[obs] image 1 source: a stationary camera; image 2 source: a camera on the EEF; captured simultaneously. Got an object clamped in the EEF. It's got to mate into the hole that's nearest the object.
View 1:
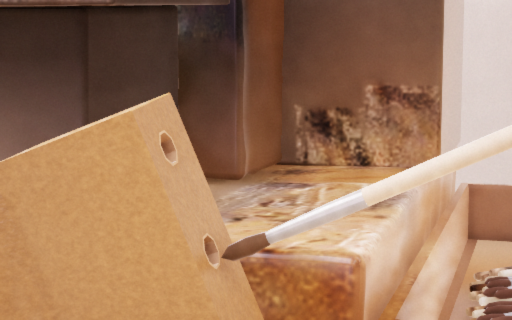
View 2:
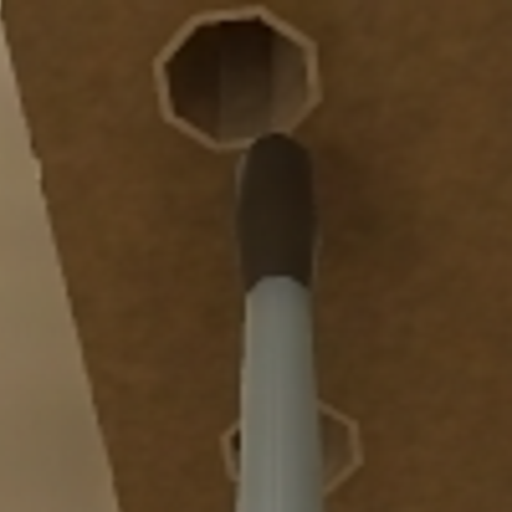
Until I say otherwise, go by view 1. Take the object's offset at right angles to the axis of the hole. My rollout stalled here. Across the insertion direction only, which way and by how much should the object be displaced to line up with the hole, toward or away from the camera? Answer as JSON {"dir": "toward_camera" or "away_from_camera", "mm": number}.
{"dir": "toward_camera", "mm": 3}

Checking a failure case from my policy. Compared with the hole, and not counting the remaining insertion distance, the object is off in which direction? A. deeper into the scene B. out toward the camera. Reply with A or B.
A

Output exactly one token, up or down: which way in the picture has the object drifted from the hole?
down

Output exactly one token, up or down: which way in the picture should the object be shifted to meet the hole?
up
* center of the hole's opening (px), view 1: (211, 251)
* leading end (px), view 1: (220, 257)
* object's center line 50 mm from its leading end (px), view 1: (356, 201)
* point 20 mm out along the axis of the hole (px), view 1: (266, 233)
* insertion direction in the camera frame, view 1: [-0.90, 0.32, 0.30]
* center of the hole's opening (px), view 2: (237, 81)
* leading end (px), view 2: (275, 132)
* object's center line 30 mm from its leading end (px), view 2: (280, 423)
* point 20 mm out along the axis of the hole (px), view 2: (237, 287)
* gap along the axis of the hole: 1 mm
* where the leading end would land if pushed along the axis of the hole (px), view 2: (275, 120)
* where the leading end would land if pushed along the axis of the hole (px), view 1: (217, 258)
